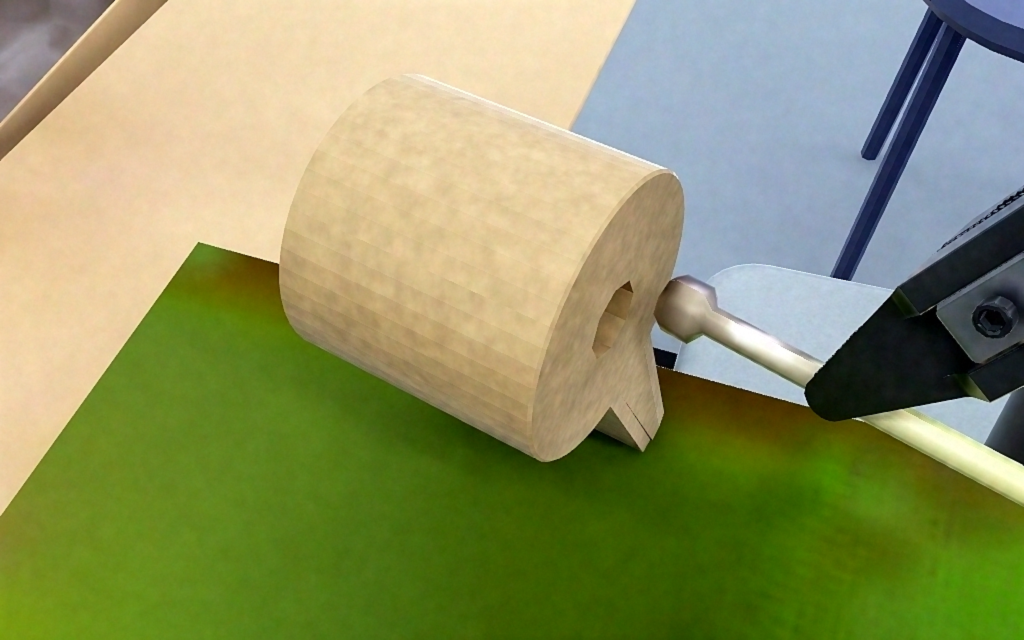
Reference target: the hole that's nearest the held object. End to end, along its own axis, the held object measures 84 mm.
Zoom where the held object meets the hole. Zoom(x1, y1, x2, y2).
zoom(520, 60, 910, 450)
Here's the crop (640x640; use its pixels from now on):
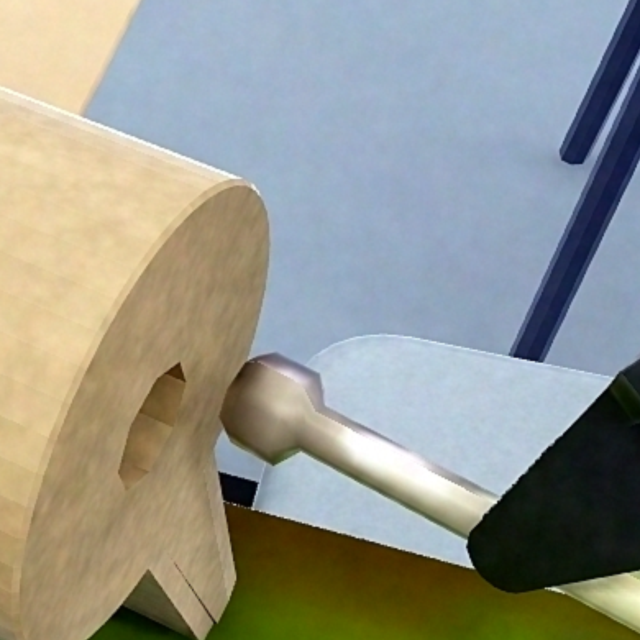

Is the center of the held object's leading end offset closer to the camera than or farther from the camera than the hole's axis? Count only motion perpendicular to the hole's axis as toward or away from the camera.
farther

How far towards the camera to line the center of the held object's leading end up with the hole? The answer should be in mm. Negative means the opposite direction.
6.9

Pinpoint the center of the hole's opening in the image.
[152, 426]

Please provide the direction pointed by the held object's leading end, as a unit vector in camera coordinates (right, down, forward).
[-0.77, -0.45, 0.44]

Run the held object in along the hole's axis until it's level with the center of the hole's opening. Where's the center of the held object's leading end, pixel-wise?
[196, 371]

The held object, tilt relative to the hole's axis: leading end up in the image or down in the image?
up

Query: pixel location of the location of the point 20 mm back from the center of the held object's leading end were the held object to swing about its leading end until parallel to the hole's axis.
[412, 464]

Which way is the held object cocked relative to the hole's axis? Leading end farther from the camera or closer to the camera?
farther

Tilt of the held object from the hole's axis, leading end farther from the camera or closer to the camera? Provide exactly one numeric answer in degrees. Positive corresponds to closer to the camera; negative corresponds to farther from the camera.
-5

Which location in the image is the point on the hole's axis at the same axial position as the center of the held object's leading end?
[199, 447]

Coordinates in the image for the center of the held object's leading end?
[242, 391]

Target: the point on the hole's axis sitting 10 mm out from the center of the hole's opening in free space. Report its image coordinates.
[236, 463]
